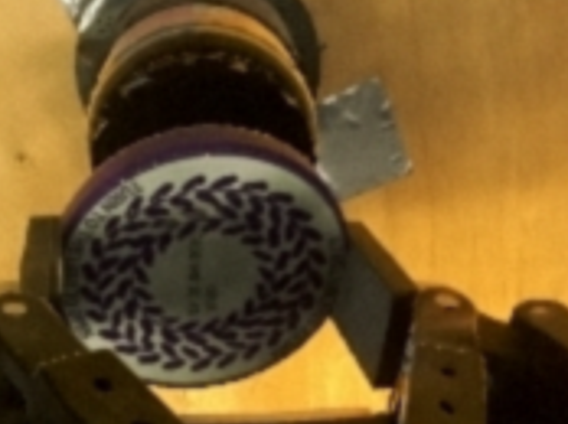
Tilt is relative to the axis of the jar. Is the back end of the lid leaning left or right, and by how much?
Right, 7.5°

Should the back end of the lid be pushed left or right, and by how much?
Left, 7.5°

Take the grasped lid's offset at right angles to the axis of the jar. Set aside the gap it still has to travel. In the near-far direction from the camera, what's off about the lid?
It's too far from the camera.

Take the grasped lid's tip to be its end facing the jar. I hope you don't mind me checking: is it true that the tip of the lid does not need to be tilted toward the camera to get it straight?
Yes

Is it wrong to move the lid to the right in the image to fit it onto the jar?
No
